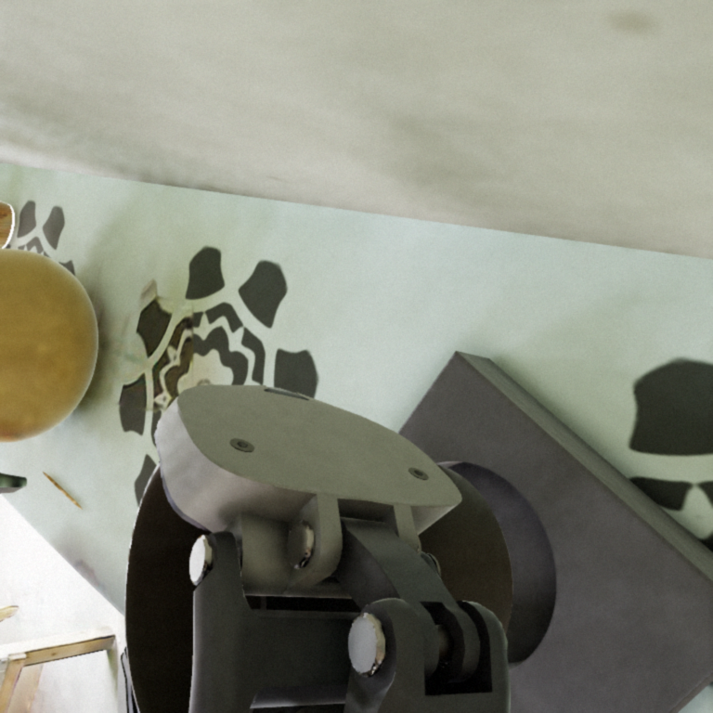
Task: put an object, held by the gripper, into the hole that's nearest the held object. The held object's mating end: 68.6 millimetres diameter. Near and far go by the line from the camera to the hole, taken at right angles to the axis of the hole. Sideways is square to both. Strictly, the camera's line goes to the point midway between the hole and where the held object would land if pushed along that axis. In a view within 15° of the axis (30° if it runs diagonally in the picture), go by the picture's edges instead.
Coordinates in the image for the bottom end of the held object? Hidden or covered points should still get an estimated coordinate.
(430, 570)
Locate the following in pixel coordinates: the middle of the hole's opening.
(456, 565)
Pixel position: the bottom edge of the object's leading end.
(453, 685)
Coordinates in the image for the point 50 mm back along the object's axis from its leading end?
(293, 585)
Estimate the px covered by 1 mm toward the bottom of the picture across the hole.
3.1
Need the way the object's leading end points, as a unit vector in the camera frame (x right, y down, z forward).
[0.77, 0.13, 0.62]
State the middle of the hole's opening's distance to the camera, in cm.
22.9 cm
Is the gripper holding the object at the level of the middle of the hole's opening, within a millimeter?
No
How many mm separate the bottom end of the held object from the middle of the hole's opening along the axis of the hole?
24.4 mm
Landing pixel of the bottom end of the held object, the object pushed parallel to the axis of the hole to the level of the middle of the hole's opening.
(470, 560)
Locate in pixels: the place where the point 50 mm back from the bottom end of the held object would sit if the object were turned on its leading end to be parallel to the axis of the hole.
(318, 600)
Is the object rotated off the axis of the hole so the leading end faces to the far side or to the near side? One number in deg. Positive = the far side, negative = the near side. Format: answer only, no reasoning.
-10
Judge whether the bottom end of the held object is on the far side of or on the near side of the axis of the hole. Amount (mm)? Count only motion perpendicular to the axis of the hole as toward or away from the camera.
Near side, 5.8 mm
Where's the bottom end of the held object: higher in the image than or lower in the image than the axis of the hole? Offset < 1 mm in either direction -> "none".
none
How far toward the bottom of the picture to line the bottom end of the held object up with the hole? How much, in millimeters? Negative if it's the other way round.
0.6
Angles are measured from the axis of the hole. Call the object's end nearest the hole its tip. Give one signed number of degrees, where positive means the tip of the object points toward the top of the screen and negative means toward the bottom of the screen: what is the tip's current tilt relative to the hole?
-6
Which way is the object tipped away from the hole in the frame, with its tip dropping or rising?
dropping
